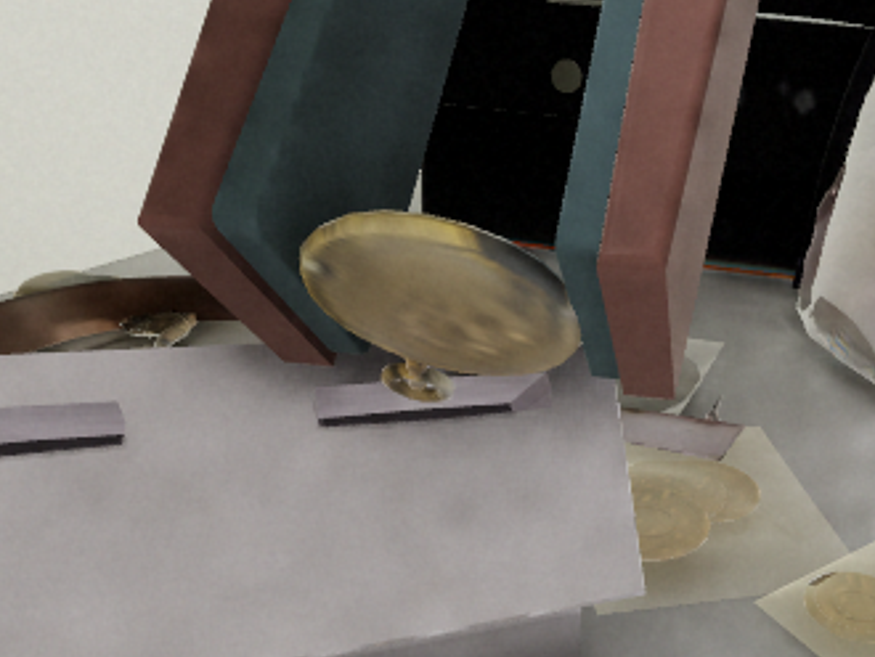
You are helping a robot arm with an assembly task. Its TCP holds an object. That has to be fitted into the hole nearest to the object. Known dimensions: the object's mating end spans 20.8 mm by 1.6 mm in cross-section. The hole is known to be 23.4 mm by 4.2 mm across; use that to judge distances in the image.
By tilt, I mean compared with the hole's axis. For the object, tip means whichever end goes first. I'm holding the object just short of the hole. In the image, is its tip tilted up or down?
Down
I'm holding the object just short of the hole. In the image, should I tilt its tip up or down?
Up
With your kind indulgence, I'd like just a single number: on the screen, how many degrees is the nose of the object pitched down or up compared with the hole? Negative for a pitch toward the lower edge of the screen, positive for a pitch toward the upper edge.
-9°
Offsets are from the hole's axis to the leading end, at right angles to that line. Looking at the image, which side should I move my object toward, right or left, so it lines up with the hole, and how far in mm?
Right, 2.5 mm
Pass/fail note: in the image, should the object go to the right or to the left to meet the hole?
To the right
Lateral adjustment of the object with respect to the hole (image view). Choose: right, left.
Right
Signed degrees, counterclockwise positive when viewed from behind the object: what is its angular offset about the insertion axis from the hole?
-20
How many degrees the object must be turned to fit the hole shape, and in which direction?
20° counterclockwise
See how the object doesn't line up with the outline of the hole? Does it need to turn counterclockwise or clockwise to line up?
counterclockwise
